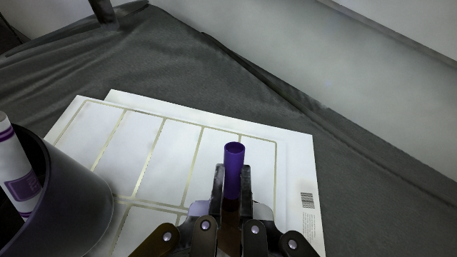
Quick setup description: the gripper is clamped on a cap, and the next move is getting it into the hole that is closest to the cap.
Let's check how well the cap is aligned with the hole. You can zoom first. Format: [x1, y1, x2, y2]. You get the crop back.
[170, 130, 290, 250]
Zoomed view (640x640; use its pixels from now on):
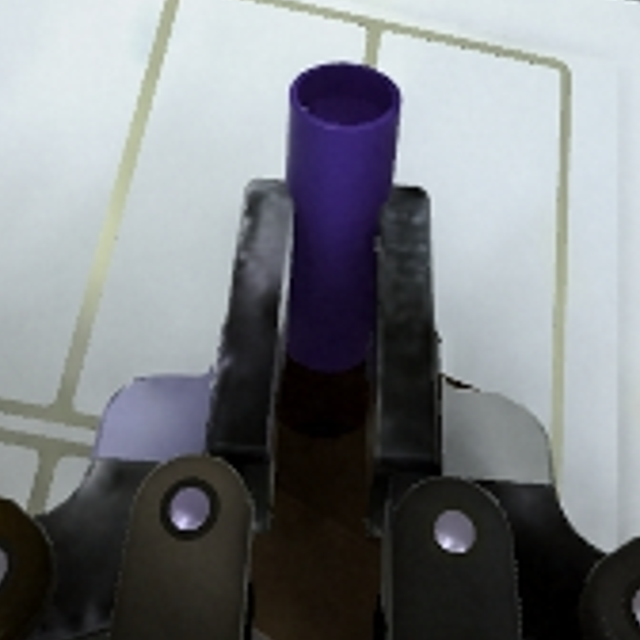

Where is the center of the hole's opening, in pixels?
[323, 392]

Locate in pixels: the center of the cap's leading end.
[327, 331]

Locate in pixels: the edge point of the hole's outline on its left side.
[267, 393]

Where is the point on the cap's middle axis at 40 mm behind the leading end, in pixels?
[343, 118]

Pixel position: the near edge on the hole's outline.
[323, 437]

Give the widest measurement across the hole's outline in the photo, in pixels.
111 px

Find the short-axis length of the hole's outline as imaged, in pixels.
85 px

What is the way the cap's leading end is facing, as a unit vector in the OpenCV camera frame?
[-0.04, 0.86, 0.51]

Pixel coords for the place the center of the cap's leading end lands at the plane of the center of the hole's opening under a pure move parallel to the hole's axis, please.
[327, 351]

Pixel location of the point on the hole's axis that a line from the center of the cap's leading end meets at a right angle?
[323, 372]

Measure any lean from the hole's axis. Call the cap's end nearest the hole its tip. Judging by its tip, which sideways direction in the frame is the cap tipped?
Left

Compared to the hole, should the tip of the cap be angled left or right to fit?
Right.

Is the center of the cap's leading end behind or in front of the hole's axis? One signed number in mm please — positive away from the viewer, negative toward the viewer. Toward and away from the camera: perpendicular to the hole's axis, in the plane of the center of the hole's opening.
8

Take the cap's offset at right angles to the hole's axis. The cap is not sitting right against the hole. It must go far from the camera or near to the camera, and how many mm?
Near to the camera, by 8 mm.

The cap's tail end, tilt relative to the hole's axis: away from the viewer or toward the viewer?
Toward
